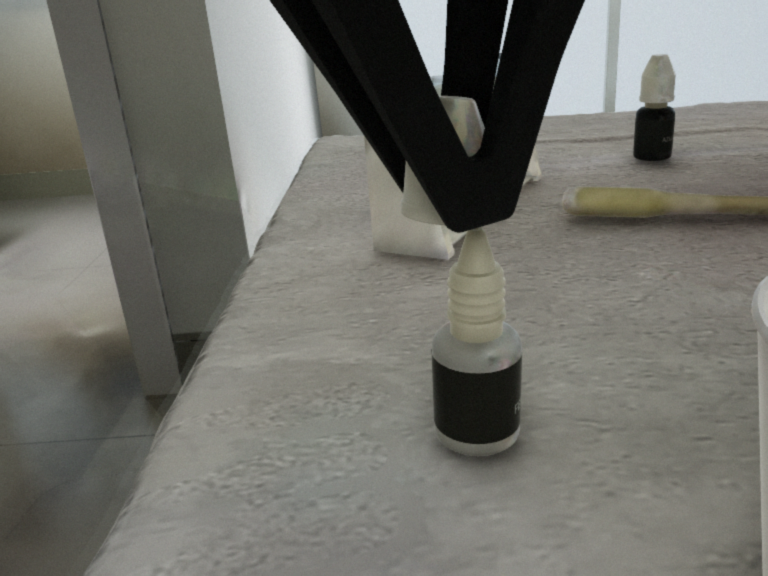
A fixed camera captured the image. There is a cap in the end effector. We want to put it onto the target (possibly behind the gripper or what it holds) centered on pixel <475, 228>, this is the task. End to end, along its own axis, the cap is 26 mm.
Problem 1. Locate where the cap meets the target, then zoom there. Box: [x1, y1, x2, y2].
[300, 80, 530, 310]
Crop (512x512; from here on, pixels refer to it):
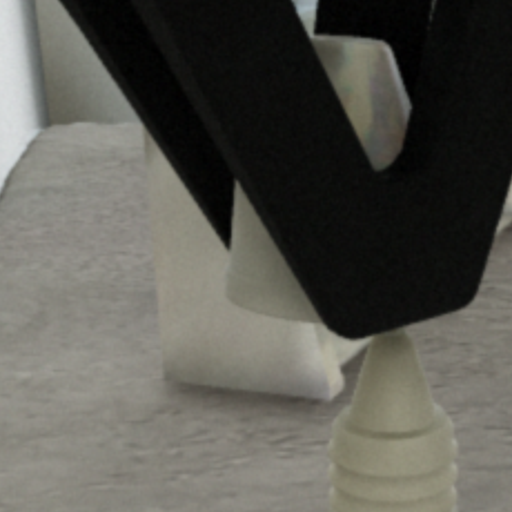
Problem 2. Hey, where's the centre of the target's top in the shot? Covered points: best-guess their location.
(391, 330)
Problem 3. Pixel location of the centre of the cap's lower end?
(318, 301)
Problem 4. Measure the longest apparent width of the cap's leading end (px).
193
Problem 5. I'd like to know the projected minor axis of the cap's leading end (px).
44
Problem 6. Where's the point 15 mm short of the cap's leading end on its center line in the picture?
(332, 151)
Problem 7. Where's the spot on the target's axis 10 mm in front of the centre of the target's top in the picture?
(389, 235)
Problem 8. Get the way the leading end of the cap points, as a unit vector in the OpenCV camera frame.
[-0.06, 0.94, 0.33]
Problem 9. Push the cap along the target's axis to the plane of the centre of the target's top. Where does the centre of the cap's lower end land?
(320, 336)
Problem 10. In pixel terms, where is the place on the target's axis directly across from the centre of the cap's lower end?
(390, 295)
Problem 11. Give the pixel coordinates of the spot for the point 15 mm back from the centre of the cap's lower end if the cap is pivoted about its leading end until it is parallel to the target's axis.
(312, 153)
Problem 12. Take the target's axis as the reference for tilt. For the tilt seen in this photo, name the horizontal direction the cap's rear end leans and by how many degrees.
Right, 7°
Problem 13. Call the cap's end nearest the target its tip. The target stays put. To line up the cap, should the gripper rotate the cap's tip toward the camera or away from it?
Rotate the tip 5° away from the camera.
